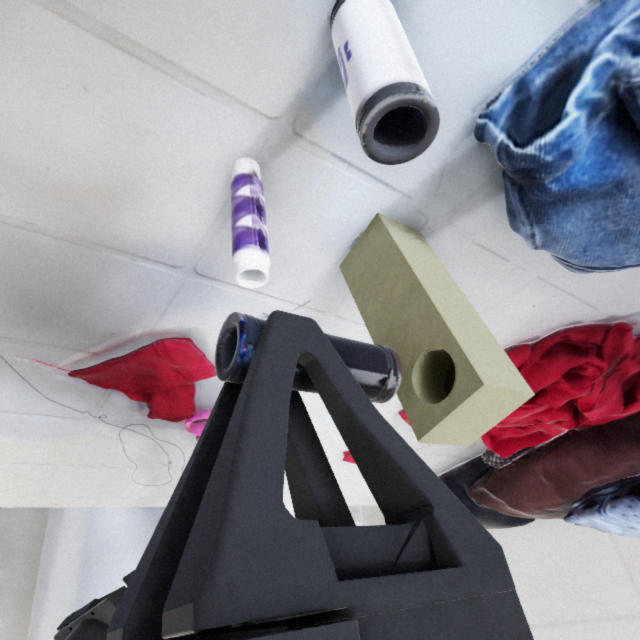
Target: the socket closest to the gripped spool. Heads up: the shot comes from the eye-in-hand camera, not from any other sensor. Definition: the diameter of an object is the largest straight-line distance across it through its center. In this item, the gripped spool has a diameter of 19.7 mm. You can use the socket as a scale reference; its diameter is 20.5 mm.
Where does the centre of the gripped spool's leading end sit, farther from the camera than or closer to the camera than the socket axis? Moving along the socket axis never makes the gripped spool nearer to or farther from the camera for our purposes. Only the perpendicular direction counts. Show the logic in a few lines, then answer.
Leading end at (382, 374), socket at (432, 375)
Gap along the axis ≈ 20.6 mm
Pushed straight in, it lands at (424, 382)
Its miss has a component of 7.0 px farther from the camera
Scale that way ≈ 2.06 px/mm
Offset = 7.0 / 2.06 = 3.4 mm
So: farther
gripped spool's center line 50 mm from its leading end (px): (250, 350)
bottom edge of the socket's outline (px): (428, 403)
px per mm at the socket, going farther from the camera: 2.1
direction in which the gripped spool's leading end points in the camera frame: [0.83, 0.20, 0.51]
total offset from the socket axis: 4.6 mm
